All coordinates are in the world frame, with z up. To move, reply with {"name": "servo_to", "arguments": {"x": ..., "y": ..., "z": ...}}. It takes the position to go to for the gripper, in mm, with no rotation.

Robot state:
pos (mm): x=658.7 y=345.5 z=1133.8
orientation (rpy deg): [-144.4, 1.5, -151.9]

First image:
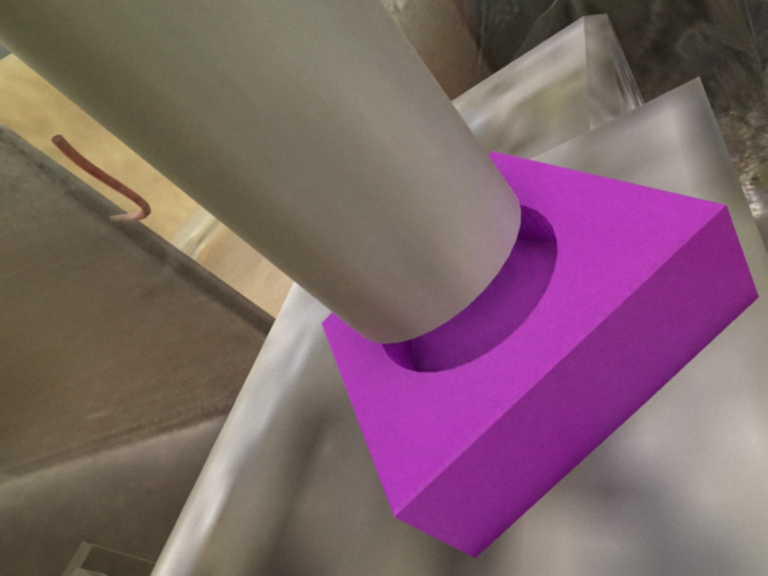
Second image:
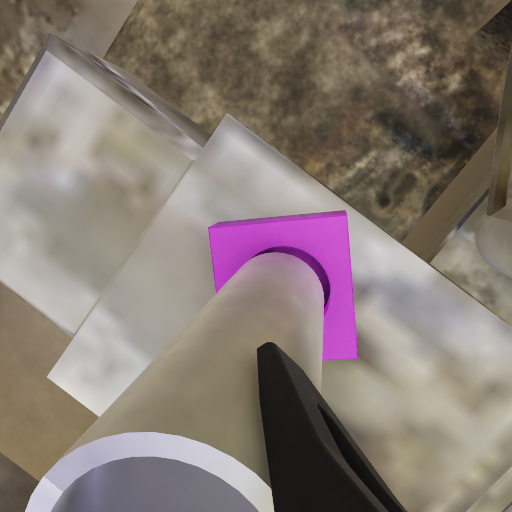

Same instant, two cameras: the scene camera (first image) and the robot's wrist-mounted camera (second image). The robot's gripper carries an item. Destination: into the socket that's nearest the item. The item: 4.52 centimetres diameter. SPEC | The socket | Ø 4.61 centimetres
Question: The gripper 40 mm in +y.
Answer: {"name": "servo_to", "arguments": {"x": 658.7, "y": 385.5, "z": 1133.8}}
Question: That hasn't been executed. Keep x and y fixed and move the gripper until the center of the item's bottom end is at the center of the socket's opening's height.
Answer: {"name": "servo_to", "arguments": {"x": 658.7, "y": 345.5, "z": 1125.0}}
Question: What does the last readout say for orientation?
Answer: [-144.4, 1.5, -151.9]
